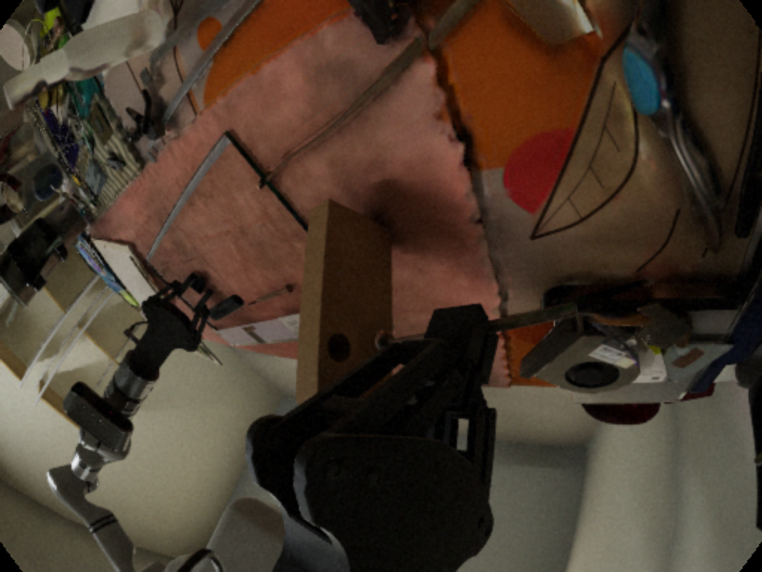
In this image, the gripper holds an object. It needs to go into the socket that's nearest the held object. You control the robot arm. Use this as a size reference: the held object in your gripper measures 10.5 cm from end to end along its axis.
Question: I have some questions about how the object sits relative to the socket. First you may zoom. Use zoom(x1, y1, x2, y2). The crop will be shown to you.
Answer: zoom(300, 270, 450, 420)
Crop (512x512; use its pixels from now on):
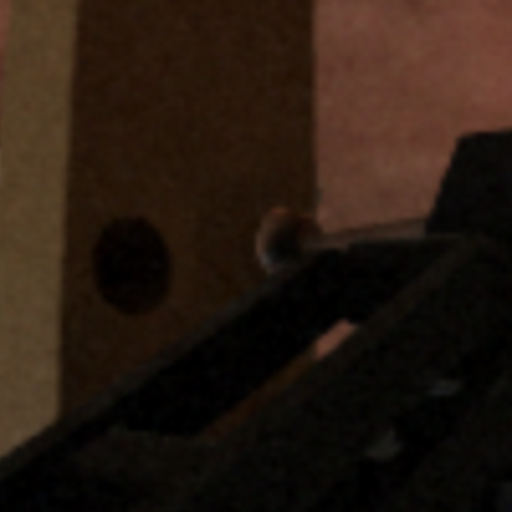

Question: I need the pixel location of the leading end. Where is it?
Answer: (275, 248)

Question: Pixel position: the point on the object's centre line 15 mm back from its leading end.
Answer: (378, 231)

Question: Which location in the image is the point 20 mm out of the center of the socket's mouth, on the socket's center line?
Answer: (243, 252)

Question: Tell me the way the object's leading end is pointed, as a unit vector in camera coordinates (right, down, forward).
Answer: [-0.78, 0.24, 0.59]

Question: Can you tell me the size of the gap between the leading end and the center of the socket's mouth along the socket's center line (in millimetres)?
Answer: 18 mm

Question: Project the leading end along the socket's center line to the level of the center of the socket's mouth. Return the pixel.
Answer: (177, 260)

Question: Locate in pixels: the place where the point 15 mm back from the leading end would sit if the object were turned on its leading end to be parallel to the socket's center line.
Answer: (372, 235)

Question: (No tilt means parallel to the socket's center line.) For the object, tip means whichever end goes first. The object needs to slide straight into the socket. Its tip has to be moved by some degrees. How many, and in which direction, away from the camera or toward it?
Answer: 4.6 degrees, away from the camera.

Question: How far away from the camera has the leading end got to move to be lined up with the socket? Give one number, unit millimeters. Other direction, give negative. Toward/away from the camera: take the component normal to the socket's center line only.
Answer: -8

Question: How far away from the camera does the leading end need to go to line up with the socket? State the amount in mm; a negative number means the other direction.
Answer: -8
